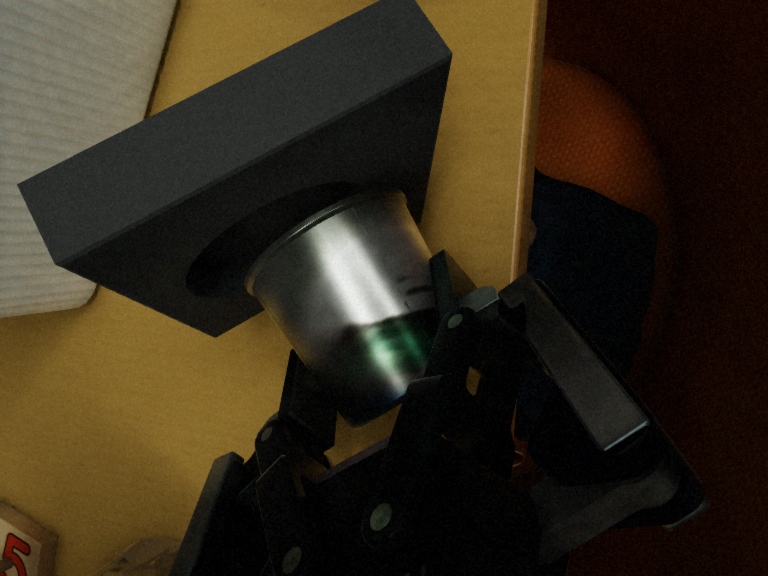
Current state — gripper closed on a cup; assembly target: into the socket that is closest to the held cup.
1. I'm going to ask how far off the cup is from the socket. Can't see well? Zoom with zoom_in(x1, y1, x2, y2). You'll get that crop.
zoom_in(120, 80, 510, 470)
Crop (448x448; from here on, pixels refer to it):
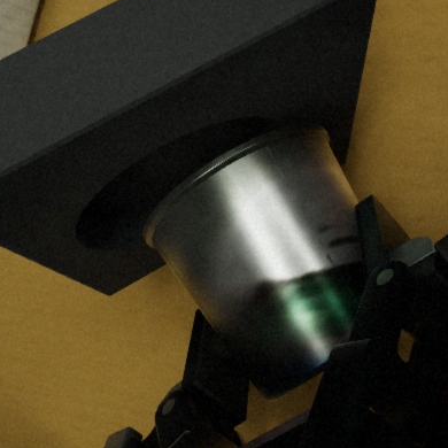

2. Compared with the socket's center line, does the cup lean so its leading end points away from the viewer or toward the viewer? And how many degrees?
Toward, 1°

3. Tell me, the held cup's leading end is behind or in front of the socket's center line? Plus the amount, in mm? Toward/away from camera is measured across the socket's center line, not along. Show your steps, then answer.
Leading end at [238, 188], socket at [185, 188]
Gap along the axis ≈ 3.0 mm
Pushed straight in, it lands at [233, 180]
Its miss has a component of 16.7 px away from the viewer
Scale that way ≈ 1.08 px/mm
Offset = 16.7 / 1.08 = 15.5 mm
Final answer: Behind, 15.5 mm

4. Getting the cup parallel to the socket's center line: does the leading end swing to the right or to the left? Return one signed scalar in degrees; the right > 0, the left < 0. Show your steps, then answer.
Leading end at [238, 188]
50 mm back along its center line: [318, 319]
If it were straight, that would be at [316, 320]
The difference has a component of 1.9 px to the right
At about 3.21 px/mm, that's 1.9 / 3.21 = 0.6 mm
Its rear end leans asin(0.6 / 50) = 1° that way, so its leading end points to the left
Final answer: 1
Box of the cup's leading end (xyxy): [143, 123, 326, 245]
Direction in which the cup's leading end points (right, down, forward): [-0.52, -0.83, 0.18]
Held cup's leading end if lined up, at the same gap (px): [190, 197]
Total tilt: 1°
